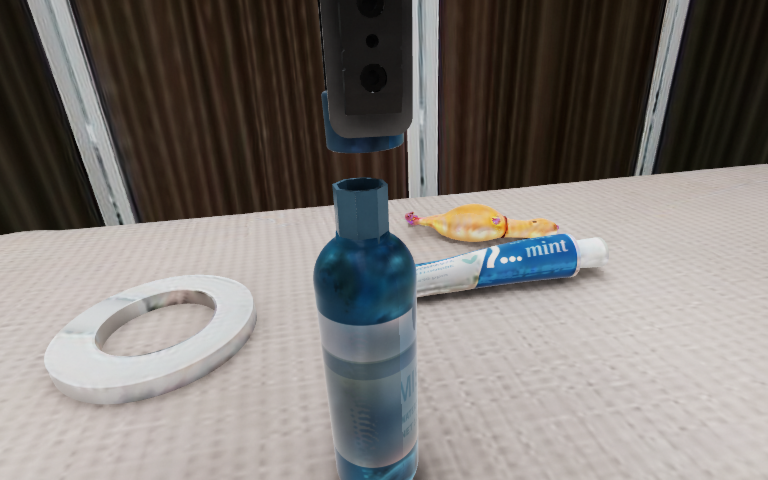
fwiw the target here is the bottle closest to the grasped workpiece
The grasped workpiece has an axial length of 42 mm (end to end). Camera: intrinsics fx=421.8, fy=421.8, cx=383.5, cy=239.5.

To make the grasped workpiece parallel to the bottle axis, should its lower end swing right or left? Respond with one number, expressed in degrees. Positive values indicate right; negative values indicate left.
-0.7
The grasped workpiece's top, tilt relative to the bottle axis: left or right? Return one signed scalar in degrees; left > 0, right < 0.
0.7
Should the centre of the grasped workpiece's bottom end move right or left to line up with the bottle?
left
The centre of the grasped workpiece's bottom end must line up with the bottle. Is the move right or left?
left
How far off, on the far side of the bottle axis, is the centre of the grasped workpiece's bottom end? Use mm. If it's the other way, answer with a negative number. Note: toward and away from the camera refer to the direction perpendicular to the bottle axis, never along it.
-6.7
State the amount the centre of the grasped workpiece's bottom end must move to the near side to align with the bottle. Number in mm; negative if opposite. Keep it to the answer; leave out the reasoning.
-6.7
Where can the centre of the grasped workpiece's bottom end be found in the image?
(365, 145)
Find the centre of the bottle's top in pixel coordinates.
(359, 183)
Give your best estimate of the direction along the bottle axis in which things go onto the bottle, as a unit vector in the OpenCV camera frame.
[0.04, 0.92, 0.40]
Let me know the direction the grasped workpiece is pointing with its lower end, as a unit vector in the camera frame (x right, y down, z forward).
[0.05, 0.92, 0.39]
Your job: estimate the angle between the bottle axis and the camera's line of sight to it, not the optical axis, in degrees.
74.4 deg
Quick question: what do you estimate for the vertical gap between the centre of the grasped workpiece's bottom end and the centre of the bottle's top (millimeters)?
14.1 mm
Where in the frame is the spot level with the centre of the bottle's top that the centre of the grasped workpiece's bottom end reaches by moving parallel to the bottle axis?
(368, 189)
